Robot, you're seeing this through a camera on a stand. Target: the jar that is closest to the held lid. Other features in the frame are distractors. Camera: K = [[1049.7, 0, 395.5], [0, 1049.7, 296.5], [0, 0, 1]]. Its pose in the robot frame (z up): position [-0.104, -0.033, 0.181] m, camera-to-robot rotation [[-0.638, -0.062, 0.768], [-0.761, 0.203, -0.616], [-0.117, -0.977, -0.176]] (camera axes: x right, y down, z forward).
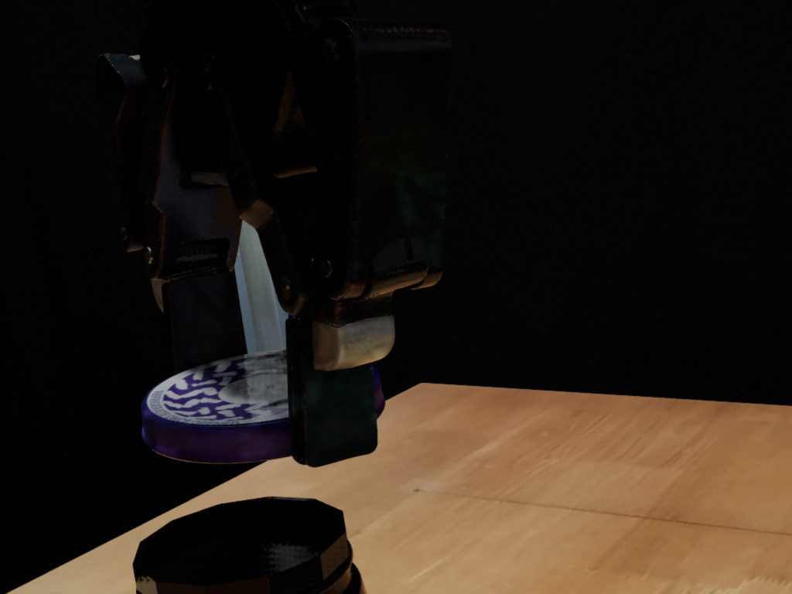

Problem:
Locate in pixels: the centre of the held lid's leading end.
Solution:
(265, 416)
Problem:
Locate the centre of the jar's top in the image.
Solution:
(241, 536)
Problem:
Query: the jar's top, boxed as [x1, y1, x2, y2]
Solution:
[134, 496, 344, 584]
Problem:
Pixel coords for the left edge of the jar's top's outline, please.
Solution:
(132, 556)
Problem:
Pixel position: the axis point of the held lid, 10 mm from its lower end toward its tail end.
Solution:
(260, 382)
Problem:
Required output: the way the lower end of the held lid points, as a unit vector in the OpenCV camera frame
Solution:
[0.09, 0.97, 0.23]
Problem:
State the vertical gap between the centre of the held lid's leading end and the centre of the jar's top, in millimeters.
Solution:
33.8
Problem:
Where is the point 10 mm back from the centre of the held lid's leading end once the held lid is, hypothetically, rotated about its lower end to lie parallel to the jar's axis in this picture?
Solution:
(260, 381)
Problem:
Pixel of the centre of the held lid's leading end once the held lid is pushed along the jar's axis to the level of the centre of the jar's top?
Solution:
(281, 530)
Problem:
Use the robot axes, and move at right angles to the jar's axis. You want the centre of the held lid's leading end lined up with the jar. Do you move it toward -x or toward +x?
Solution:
+x
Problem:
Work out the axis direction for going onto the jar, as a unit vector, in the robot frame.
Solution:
[0.00, 0.00, -1.00]
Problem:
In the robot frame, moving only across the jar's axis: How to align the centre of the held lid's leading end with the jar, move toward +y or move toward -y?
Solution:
+y
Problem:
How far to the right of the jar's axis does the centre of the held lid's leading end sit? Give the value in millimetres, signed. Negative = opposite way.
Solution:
11.5
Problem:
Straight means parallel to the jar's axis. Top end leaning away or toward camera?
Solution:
toward
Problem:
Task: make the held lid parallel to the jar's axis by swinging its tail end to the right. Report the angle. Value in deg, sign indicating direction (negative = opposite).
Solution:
-1
